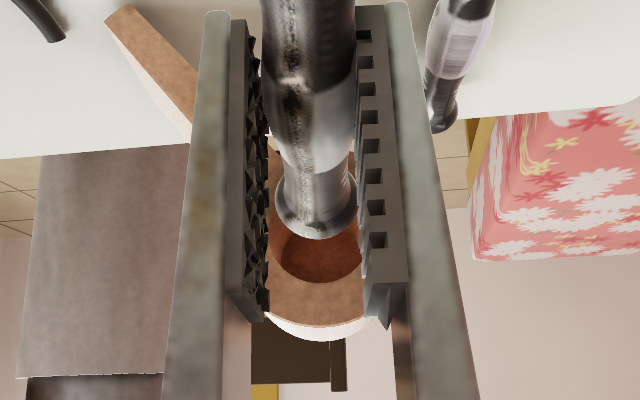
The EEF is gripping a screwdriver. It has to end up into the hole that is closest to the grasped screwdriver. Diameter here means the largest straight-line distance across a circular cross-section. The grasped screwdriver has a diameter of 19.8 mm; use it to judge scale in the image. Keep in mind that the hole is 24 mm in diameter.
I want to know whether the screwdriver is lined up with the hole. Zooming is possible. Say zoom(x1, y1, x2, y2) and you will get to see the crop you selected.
zoom(170, 50, 490, 370)
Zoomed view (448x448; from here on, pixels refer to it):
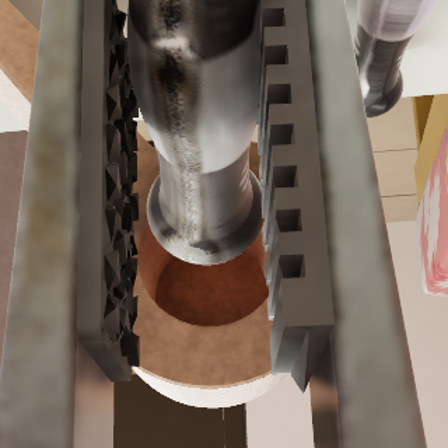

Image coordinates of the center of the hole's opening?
(209, 254)

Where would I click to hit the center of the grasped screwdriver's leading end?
(206, 212)

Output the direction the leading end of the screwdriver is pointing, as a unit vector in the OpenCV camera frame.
[0.02, 0.36, 0.93]

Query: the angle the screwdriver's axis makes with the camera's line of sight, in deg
21

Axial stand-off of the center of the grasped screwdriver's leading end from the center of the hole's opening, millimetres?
Can't tell exactly when looking along the axis: roughly 0 to 11 mm. A look from the side would settle it.

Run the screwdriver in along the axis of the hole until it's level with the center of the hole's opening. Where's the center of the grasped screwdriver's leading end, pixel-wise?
(206, 214)

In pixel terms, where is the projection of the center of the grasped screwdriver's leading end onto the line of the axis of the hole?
(209, 253)

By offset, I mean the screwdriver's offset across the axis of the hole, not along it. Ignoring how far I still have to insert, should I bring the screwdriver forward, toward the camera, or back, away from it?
I should bring it forward.

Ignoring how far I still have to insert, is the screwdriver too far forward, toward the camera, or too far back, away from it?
It's too far back.

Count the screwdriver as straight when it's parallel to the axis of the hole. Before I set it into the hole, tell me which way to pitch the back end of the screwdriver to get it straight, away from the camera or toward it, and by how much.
Toward the camera by 4°

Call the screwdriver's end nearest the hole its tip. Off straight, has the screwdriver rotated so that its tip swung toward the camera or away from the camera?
Toward the camera
